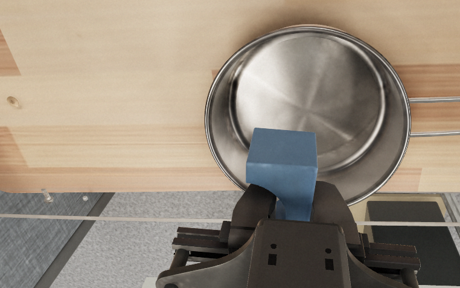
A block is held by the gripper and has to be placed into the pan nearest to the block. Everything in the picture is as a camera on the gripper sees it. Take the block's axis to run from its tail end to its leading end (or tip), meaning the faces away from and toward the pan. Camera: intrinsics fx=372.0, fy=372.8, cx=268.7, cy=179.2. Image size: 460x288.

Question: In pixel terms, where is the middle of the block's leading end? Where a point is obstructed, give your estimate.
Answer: (280, 180)

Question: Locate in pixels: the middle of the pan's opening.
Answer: (305, 133)

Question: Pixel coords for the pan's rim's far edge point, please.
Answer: (297, 208)

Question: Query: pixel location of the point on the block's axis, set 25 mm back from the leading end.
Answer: (278, 212)

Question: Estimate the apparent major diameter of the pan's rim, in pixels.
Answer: 196 px

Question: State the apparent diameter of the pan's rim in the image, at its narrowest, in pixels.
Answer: 175 px

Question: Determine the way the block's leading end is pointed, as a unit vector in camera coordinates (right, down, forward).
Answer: [0.07, -0.60, 0.80]

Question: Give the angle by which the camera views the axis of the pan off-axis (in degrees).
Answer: 28.8 degrees

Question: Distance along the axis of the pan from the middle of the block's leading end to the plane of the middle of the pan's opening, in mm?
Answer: 1.8 mm

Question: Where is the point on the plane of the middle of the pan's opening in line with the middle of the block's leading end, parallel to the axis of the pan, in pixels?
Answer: (280, 178)

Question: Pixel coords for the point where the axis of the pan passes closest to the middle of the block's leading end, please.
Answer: (304, 135)

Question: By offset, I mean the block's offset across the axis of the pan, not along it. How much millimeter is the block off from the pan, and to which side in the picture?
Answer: 10.4 mm to the left

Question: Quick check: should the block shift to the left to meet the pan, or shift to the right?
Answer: It should shift to the right.

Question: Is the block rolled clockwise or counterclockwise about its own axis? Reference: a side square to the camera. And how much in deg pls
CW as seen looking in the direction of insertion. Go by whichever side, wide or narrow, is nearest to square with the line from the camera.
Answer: clockwise, 0.1 degrees

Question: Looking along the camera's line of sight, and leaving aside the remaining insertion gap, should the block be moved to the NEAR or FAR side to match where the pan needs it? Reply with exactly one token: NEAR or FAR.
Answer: NEAR

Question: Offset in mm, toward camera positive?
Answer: -27.7 mm
